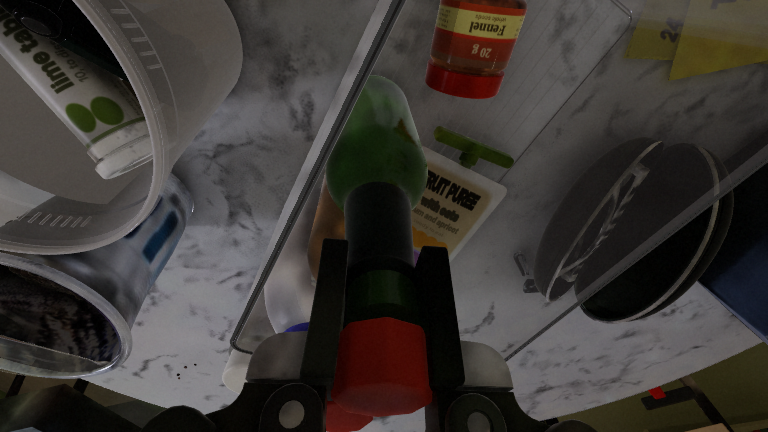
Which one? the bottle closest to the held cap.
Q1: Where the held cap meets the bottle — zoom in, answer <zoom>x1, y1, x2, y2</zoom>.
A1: <zoom>300, 260, 460, 420</zoom>
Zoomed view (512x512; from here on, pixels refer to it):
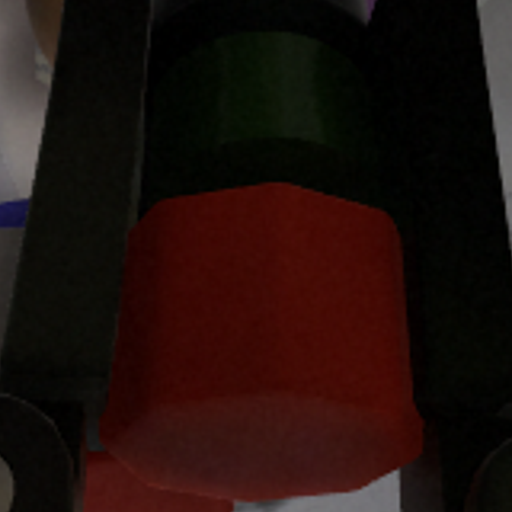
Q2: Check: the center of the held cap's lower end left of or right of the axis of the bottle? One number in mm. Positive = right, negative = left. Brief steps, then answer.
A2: Leading end at [261, 259], bottle at [266, 215]
Gap along the axis ≈ 4.4 mm
Pushed straight on, it lands at [259, 214]
Its miss has a component of 6.8 px left
Scale that way ≈ 11.81 px/mm
Offset = 6.8 / 11.81 = 0.6 mm
So: -0.6
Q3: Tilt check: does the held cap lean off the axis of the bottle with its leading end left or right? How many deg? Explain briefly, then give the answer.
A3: Leading end at [261, 259]
10 mm back along its center line: [261, 387]
If it were straight, that would be at [265, 379]
The difference has a component of 4.4 px left
At about 13.49 px/mm, that's 4.4 / 13.49 = 0.3 mm
Its back end leans asin(0.3 / 10) = 2° that way, so its leading end points right
So: Right, 2°
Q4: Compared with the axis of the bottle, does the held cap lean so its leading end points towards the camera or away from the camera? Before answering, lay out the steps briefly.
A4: Leading end at [261, 259]
10 mm back along its center line: [261, 387]
If it were straight, that would be at [265, 379]
The difference has a component of 9.5 px away from the camera
At about 7.19 px/mm, that's 9.5 / 7.19 = 1.3 mm
Its back end leans asin(1.3 / 10) = 7° that way, so its leading end points towards the camera
So: Towards
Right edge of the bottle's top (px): [385, 210]
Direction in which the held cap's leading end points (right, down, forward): [-0.01, -0.68, 0.73]
